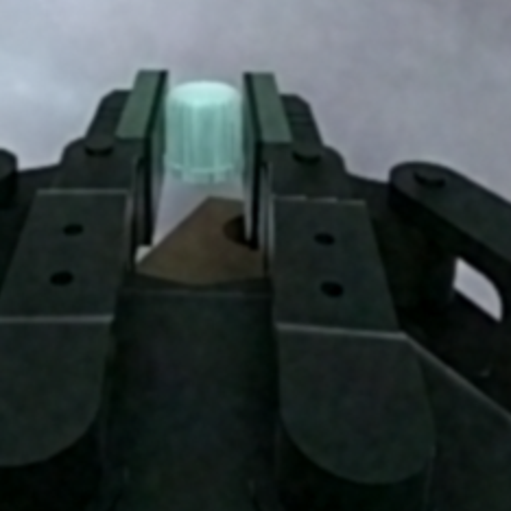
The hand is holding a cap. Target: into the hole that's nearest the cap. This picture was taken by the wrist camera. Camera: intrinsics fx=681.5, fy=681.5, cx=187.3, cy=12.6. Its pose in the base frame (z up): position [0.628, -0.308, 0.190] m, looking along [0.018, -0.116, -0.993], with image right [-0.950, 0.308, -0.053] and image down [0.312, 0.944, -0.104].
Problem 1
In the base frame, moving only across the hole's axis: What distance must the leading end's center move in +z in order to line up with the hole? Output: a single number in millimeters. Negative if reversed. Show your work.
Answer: Move right ≈ 12.2 mm, along [-0.96, 0.28, 0.01]
Move away from the camera ≈ 3.3 mm, along [-0.07, -0.21, -0.98]
z: 12.2 × 0.01 + 3.3 × -0.98 = -3.1 mm
So: -3.1
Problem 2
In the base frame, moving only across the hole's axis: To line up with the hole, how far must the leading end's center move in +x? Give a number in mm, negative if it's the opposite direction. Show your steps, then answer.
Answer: Move right ≈ 12.2 mm, along [-0.96, 0.28, 0.01]
Move away from the camera ≈ 3.3 mm, along [-0.07, -0.21, -0.98]
x: 12.2 × -0.96 + 3.3 × -0.07 = -11.9 mm
So: -11.9
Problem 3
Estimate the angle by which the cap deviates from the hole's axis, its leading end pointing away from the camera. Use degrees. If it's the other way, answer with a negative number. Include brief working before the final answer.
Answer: If it were straight, the cap would be seen about 71° from end-on
It's seen about 67° from end-on
Its back end leans 71 - 67 = 4° toward the camera, so its leading end points away from the camera
So: 4
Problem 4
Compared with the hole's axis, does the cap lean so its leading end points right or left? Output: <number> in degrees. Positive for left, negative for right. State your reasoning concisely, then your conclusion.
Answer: Leading end at [204, 166]
10 mm back along its center line: [203, 122]
If it were straight, that would be at [202, 121]
The difference has a component of 1.3 px right
At about 4.68 px/mm, that's 1.3 / 4.68 = 0.3 mm
Its back end leans asin(0.3 / 10) = 2° that way, so its leading end points left
So: 2
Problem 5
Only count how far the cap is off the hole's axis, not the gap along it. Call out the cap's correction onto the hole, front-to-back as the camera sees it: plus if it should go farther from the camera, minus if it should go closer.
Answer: +3.3 mm
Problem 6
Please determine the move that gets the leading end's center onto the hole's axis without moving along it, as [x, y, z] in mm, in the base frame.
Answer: [-12.0, 2.7, -3.1]
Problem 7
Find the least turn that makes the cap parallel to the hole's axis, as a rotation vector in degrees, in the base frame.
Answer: [4, -1, 2]
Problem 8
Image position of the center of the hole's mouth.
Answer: [263, 228]
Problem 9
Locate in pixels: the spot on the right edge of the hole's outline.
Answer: [304, 228]
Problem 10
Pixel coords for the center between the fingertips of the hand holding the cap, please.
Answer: [204, 123]
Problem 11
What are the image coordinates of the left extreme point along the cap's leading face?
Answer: [163, 166]
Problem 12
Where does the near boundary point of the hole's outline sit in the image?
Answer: [265, 247]
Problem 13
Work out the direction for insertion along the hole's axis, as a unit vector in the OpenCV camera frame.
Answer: [0.05, 0.99, 0.11]
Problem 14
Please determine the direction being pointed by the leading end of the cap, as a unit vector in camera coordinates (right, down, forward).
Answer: [0.02, 0.98, 0.18]
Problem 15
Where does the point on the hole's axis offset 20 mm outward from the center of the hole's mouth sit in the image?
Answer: [259, 141]
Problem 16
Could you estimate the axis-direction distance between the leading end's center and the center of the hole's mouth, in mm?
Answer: 15.8 mm
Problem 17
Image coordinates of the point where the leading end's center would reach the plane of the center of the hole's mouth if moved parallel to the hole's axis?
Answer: [207, 236]
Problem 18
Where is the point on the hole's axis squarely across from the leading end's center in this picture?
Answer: [260, 160]
